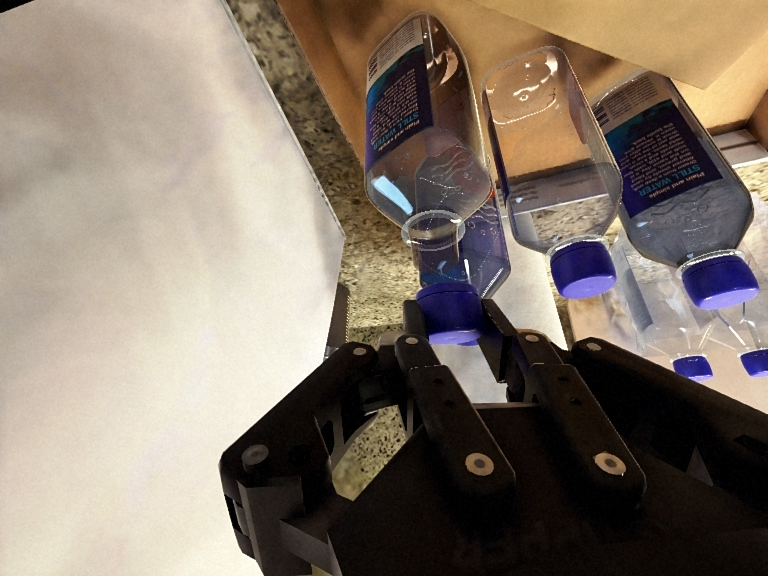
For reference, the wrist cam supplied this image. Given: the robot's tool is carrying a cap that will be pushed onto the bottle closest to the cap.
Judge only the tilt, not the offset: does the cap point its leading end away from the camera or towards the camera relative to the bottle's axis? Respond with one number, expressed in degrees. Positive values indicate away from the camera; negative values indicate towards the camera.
-8
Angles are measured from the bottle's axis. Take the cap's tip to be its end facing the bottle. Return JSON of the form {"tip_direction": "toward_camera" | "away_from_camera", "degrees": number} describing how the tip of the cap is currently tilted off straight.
{"tip_direction": "toward_camera", "degrees": 8}
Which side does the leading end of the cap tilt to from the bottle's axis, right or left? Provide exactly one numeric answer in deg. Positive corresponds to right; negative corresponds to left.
0
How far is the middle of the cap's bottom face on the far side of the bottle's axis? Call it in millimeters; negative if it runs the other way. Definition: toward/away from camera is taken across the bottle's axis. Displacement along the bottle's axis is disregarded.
0
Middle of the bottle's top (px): (435, 261)
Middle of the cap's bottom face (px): (446, 293)
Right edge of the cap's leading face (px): (477, 289)
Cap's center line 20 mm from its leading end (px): (450, 334)
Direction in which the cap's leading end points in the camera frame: [-0.03, -0.93, 0.36]
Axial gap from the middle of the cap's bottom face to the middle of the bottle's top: 18 mm
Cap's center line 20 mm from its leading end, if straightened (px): (450, 332)
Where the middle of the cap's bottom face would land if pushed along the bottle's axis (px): (442, 260)
